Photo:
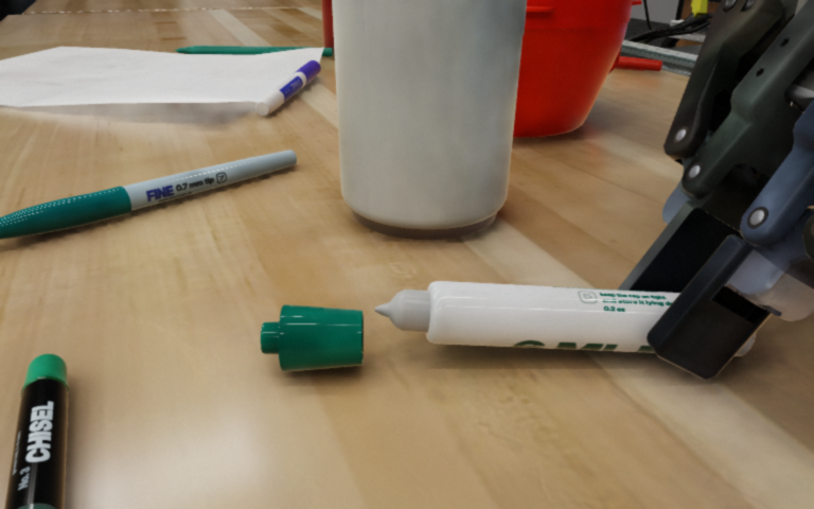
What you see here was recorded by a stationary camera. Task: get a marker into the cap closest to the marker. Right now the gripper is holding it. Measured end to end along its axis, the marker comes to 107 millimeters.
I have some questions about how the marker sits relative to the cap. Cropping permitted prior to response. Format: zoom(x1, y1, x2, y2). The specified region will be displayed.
zoom(300, 200, 520, 420)
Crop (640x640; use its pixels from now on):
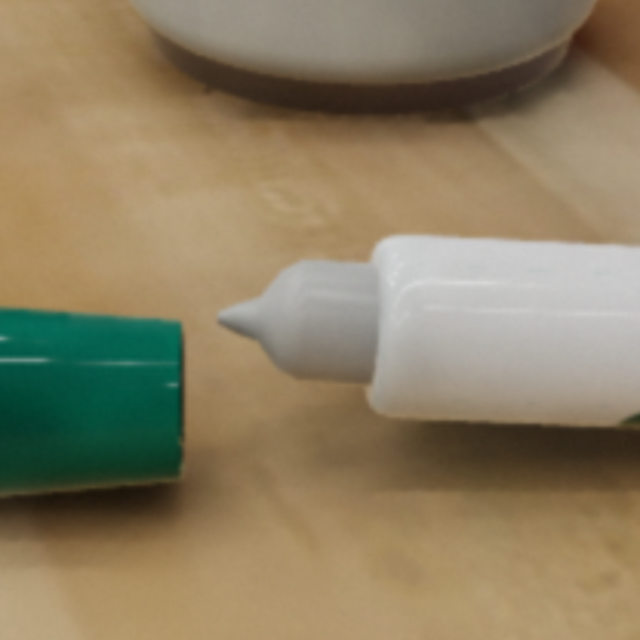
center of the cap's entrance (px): [182, 399]
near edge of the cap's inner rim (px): [180, 401]
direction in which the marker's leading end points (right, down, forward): [-1.00, -0.05, -0.08]
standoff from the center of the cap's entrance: 3.4 mm
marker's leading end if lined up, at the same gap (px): [217, 399]
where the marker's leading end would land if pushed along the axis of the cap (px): [182, 317]

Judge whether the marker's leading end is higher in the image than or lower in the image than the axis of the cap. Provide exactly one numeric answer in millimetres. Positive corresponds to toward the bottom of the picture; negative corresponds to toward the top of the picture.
-7.8

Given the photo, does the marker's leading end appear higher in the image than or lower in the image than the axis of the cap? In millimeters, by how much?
7.8 mm higher

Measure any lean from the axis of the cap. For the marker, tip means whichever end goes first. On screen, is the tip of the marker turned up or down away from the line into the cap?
up
